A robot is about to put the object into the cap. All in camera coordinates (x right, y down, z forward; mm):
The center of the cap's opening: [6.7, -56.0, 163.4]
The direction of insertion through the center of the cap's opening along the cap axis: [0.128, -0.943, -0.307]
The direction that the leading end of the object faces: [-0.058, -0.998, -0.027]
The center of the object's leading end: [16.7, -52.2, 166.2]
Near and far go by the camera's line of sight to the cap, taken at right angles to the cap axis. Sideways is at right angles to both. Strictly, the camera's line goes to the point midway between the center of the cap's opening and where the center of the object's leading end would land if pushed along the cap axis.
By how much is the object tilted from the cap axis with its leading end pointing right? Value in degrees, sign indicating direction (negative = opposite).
-11.4

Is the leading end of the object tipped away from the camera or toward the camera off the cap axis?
Away

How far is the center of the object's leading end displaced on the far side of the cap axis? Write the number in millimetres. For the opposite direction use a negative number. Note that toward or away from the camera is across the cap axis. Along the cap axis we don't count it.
2

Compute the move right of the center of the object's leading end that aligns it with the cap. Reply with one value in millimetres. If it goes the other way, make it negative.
-10
